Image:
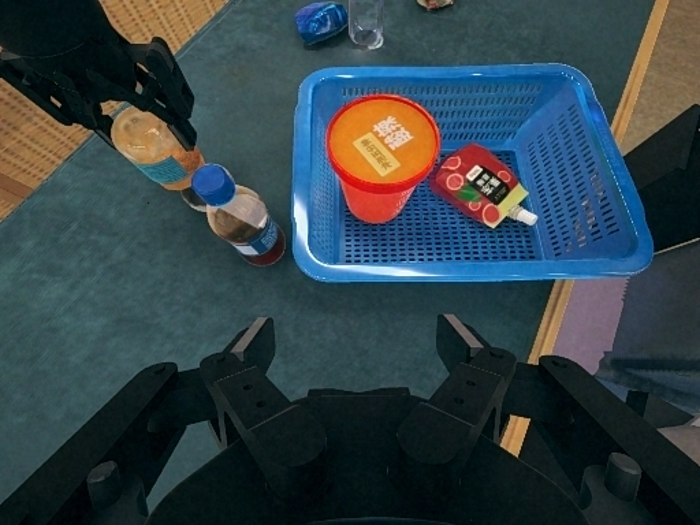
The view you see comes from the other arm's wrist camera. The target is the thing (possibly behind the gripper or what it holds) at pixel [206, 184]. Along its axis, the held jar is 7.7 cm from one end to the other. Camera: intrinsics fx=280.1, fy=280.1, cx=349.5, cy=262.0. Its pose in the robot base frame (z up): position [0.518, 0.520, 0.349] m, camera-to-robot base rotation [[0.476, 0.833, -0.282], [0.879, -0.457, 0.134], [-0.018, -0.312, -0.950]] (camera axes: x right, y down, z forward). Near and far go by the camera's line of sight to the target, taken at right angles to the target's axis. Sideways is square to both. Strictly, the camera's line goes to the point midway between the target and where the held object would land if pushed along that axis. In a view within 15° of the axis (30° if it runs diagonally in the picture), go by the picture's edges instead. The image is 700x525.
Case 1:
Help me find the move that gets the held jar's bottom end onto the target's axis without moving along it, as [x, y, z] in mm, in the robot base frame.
[16.2, 15.4, 0.0]
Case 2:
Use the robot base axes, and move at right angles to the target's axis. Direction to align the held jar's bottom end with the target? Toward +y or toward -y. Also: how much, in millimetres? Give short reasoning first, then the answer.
Move to the right ≈ 10.6 mm, along [-0.26, 0.97, 0.00]
Move away from the viewer ≈ -19.7 mm, along [-0.97, -0.26, 0.00]
y: 10.6 × 0.97 + -19.7 × -0.26 = 15.4 mm
So: 15.4 mm +y
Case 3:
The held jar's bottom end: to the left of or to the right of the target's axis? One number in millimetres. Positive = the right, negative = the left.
-10.6
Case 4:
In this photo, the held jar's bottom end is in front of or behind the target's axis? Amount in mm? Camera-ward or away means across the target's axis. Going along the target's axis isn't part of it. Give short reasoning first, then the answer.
Lower end at [181, 169], target at [206, 184]
Gap along the axis ≈ 24.4 mm
Pushed straight in, it lands at [191, 180]
Its miss has a component of 12.0 px away from the viewer
Scale that way ≈ 0.61 px/mm
Offset = 12.0 / 0.61 = 19.7 mm
So: 19.7 mm behind
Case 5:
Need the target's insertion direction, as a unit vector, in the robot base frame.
[0.00, 0.00, -1.00]
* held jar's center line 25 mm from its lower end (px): [168, 156]
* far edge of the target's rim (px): [192, 170]
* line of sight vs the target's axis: 42°
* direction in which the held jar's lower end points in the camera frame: [0.02, 0.32, 0.95]
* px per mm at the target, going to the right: 0.8
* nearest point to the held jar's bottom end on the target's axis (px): [196, 173]
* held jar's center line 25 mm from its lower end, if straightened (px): [168, 156]
